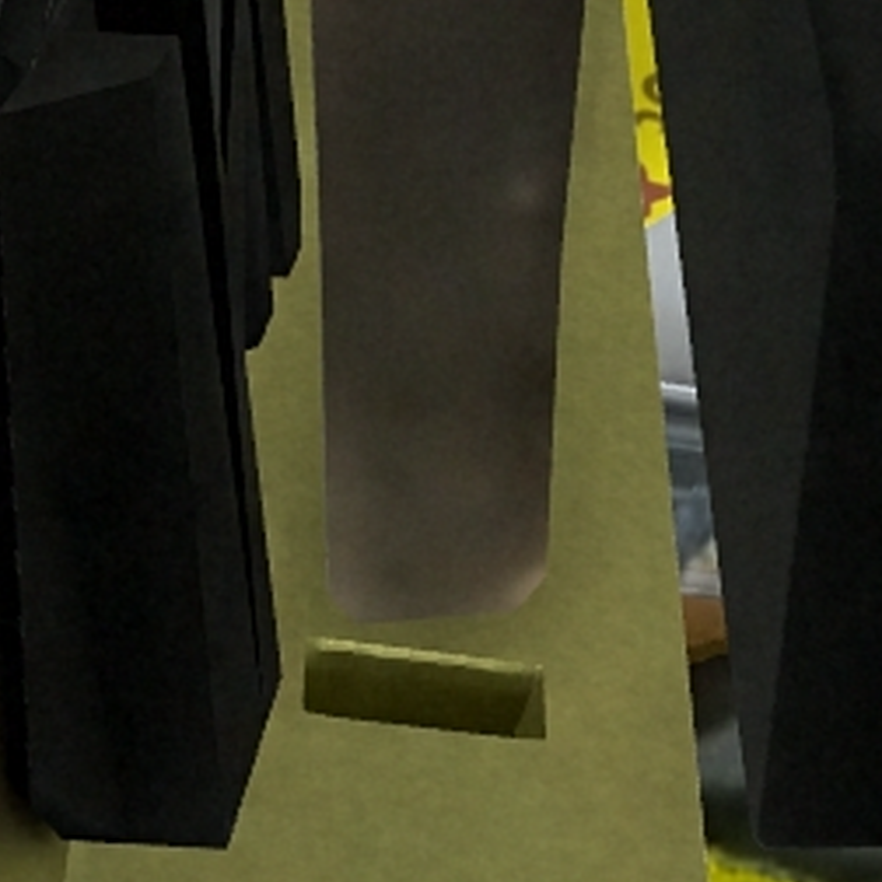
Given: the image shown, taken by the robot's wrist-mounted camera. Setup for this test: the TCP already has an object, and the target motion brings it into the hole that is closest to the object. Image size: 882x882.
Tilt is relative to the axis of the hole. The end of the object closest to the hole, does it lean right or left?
It leans right.

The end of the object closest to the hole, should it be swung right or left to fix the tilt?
It should be swung left.

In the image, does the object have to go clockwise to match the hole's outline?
Yes.

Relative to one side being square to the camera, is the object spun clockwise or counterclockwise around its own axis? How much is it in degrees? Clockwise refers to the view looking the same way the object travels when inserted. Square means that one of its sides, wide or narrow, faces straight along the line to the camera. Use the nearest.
6° counterclockwise

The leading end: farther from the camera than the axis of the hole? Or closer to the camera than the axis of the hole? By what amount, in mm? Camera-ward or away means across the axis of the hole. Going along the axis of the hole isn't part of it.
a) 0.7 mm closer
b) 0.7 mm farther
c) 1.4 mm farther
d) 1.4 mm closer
c

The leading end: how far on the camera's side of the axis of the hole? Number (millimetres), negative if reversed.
-1.4

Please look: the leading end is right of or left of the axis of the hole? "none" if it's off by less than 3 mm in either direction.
none

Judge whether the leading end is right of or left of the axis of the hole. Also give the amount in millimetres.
1.0 mm left

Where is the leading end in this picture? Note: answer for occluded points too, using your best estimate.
[434, 600]

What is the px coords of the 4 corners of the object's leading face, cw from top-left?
[334, 589], [529, 573], [535, 611], [337, 627]

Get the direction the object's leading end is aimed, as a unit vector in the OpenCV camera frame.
[-0.06, 0.82, 0.56]

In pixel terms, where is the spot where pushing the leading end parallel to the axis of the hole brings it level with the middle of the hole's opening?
[413, 658]

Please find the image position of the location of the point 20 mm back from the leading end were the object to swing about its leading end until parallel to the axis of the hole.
[543, 299]
